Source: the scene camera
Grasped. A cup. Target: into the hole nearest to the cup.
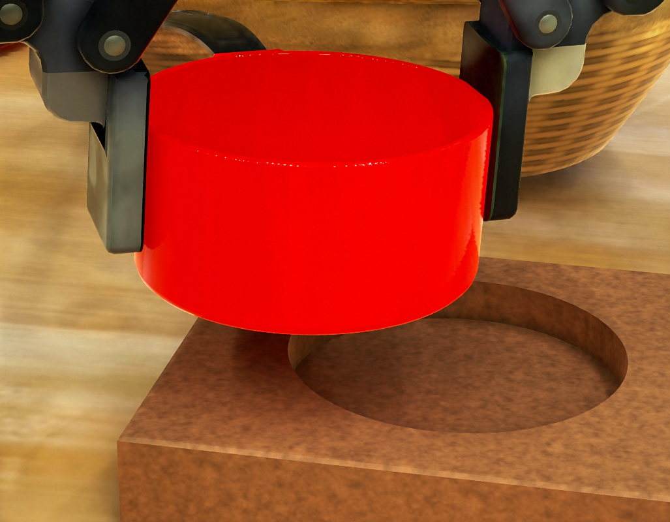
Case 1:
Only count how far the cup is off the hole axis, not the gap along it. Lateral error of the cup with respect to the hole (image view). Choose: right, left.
Left
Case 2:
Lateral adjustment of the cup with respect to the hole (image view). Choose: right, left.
Right
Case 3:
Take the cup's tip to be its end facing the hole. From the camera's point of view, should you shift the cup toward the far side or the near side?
The far side
